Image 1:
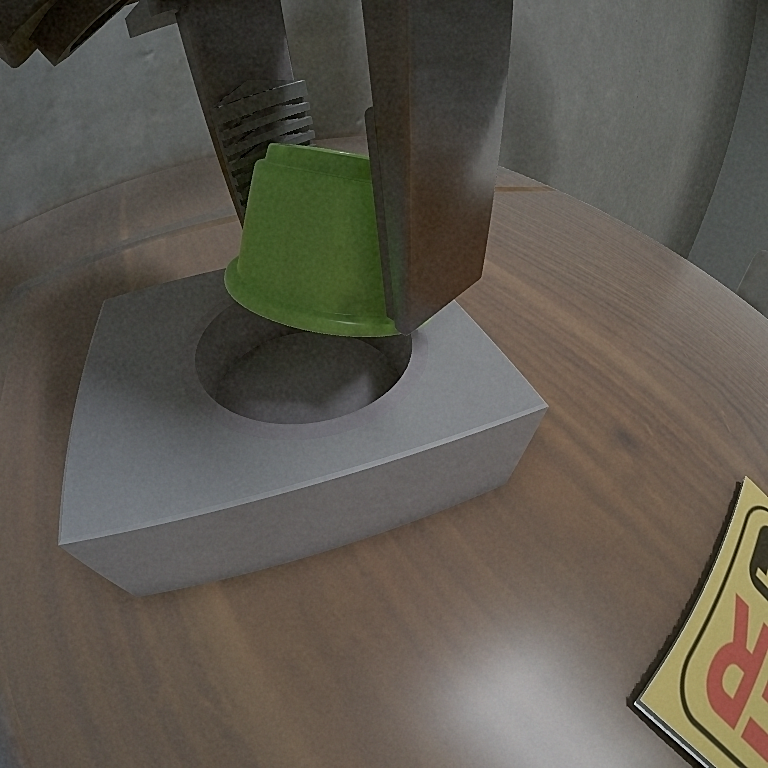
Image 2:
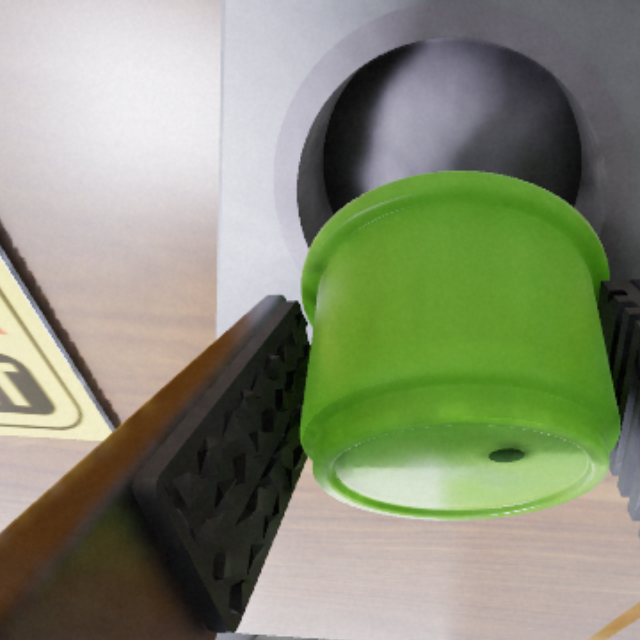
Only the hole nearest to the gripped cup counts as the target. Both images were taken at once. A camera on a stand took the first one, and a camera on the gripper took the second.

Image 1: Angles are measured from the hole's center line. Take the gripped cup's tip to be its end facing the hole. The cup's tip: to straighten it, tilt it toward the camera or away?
Away, by 9°.
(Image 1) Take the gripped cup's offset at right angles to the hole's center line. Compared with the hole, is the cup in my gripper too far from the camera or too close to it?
It's too far from the camera.
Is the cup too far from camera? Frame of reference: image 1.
Yes
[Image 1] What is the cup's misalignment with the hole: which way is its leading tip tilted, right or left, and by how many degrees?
Left, 11 degrees
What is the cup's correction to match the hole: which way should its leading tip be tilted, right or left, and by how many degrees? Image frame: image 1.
Right, 11 degrees
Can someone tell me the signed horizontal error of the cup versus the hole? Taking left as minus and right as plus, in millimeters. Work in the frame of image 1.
+7.7 mm
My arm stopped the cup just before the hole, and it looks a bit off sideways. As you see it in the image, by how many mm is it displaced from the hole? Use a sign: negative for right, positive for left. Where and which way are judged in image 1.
-7.7 mm
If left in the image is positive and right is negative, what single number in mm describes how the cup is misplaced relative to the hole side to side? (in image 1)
-7.7 mm
